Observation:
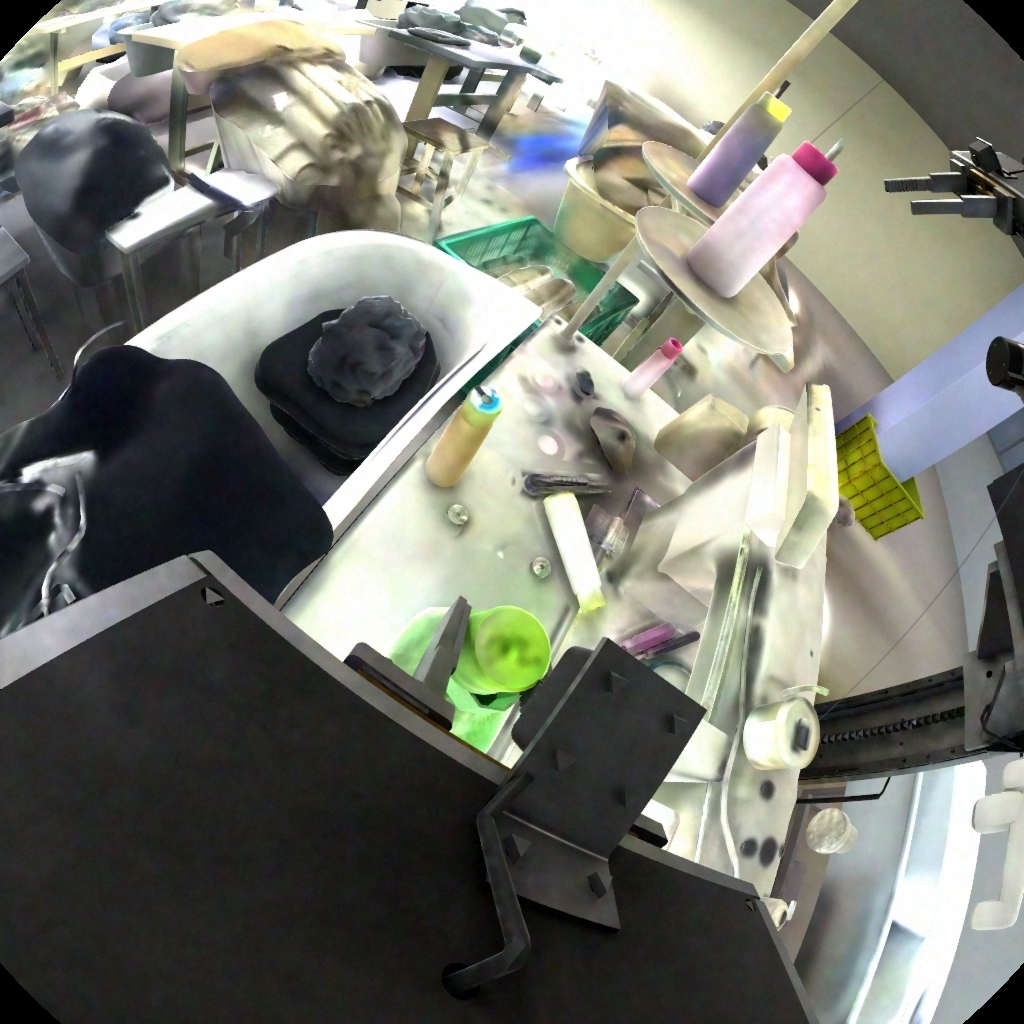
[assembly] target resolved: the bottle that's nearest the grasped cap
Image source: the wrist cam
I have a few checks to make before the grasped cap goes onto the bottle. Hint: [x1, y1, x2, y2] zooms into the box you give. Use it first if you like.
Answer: [380, 580, 550, 750]
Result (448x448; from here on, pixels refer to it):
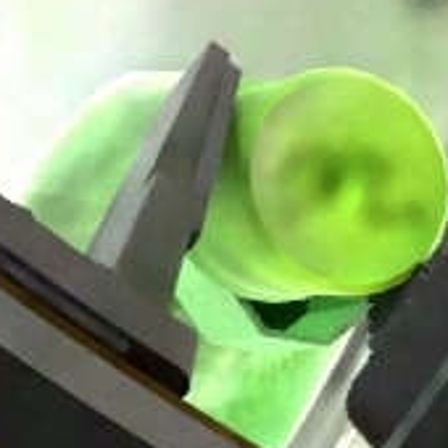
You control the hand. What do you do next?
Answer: Move the grasped cap 13 mm toward the bottom of the picture and 4 mm further from the camera. Then slide it straight on.
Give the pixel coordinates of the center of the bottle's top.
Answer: (306, 258)
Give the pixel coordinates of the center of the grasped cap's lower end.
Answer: (268, 191)
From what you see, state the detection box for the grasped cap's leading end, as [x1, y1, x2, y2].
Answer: [160, 83, 368, 302]
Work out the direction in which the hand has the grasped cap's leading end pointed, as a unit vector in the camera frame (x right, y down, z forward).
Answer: [-0.40, 0.39, 0.83]
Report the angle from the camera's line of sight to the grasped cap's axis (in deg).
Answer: 22°
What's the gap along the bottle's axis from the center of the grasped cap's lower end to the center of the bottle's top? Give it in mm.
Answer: 3 mm
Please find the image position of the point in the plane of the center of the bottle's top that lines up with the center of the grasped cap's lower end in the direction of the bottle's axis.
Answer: (261, 194)
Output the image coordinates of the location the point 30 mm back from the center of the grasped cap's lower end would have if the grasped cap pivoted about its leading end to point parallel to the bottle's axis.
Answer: (341, 160)
